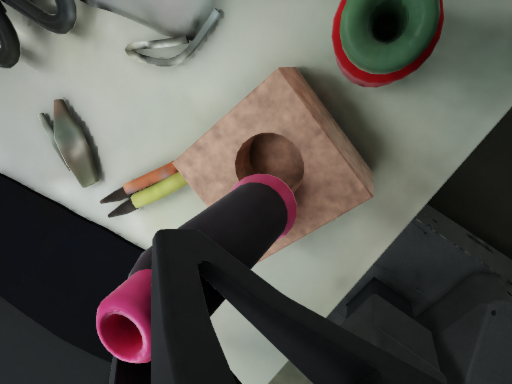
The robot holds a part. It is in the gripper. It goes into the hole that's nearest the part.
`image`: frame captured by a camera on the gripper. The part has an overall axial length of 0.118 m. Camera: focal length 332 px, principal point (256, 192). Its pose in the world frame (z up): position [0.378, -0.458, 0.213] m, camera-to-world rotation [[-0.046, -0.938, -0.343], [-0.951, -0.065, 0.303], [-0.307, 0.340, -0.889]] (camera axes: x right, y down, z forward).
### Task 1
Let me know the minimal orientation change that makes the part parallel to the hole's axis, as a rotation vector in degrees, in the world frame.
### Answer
[1, -6, 0]

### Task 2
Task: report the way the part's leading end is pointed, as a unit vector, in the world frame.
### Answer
[-0.10, -0.02, -0.99]

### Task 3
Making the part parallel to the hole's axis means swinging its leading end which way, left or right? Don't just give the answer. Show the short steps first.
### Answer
Leading end at (262, 207)
50 mm back along its center line: (226, 240)
If it were straight, that would be at (229, 251)
The difference has a component of 3.2 px left
At about 2.17 px/mm, that's 3.2 / 2.17 = 1.5 mm
Its tail end leans asin(1.5 / 50) = 2° that way, so its leading end points right
Answer: Left

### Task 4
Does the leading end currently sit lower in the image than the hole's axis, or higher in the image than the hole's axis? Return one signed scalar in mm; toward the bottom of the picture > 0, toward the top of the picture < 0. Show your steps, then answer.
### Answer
Leading end at (262, 207), hole at (268, 168)
Gap along the axis ≈ 11.0 mm
Pushed straight in, it lands at (268, 200)
Its miss has a component of 32.3 px toward the bottom of the picture
Scale that way ≈ 1.6 px/mm
Offset = 32.3 / 1.6 = 20.2 mm
Answer: 20.2

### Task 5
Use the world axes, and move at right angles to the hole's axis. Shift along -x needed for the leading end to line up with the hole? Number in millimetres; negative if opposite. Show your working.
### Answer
Move right ≈ -0.1 mm, along [-0.05, -1.00, 0.00]
Move toward the bottom of the picture ≈ -20.1 mm, along [-1.00, 0.05, 0.00]
x: -0.1 × -0.05 + -20.1 × -1.0 = 20.1 mm
Answer: -20.1

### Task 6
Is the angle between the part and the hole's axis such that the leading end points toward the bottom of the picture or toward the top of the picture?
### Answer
Down

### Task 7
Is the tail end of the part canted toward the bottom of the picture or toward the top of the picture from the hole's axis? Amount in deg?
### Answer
6° up
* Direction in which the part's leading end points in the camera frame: [0.33, -0.24, 0.91]
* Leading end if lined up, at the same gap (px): (263, 173)
